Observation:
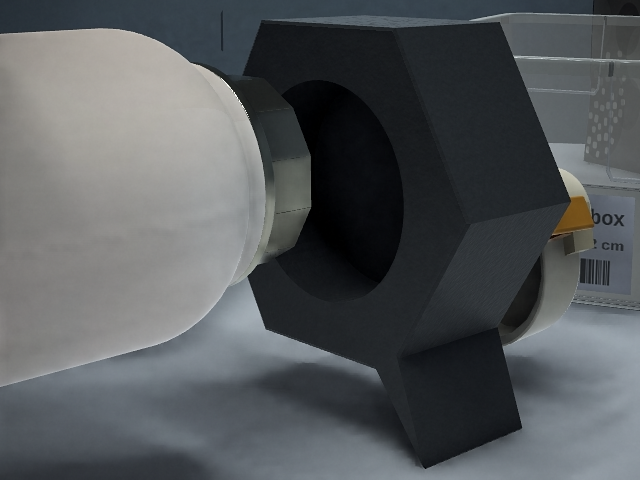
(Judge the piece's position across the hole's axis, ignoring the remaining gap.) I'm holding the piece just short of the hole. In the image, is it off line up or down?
up

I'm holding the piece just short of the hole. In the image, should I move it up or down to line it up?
down

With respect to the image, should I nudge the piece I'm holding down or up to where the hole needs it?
down

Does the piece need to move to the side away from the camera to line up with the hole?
Yes

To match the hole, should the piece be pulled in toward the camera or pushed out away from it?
Pushed out
